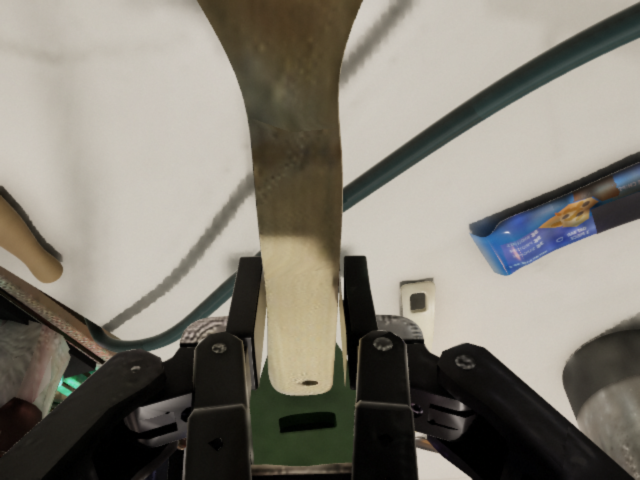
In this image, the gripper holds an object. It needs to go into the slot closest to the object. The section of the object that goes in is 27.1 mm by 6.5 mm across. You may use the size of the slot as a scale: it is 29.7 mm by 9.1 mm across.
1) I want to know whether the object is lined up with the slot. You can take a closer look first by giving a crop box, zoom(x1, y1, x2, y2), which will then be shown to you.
zoom(170, 220, 430, 480)
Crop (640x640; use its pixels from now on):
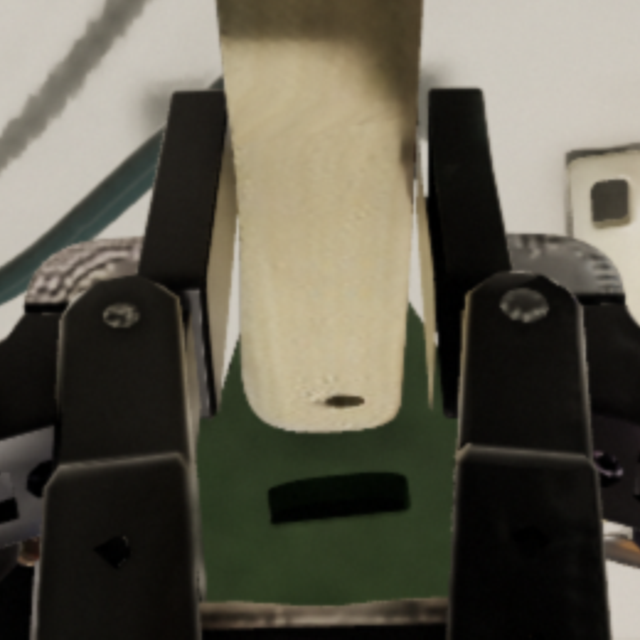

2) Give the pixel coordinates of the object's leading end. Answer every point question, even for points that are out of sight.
[327, 418]

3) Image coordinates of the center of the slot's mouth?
[338, 495]

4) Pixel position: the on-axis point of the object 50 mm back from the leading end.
[321, 318]

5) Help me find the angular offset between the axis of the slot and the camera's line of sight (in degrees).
22°

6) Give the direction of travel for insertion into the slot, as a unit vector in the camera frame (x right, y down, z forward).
[-0.01, 0.66, 0.75]

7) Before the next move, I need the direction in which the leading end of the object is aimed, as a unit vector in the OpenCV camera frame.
[-0.01, 0.56, 0.83]

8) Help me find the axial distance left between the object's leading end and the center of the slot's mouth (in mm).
32 mm

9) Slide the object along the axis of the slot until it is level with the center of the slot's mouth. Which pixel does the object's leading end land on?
[328, 484]

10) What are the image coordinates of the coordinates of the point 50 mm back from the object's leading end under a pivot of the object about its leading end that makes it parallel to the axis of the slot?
[324, 283]

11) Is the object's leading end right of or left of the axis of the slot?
left

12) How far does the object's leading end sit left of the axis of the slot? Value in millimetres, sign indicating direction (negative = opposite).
2

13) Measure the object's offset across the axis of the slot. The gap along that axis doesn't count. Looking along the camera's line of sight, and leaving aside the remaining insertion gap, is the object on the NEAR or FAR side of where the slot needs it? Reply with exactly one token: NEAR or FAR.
FAR

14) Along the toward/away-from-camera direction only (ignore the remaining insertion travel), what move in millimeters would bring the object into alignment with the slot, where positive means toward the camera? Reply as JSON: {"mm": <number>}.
{"mm": 2}

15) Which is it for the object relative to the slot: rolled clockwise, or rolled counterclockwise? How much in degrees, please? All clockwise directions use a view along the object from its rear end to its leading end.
clockwise, 5°

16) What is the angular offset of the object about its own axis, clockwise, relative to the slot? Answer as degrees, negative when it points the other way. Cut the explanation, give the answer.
5

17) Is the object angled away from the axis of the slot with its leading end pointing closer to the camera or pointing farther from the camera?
farther

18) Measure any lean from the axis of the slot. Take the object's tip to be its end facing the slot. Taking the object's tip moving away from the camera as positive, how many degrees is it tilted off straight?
7°
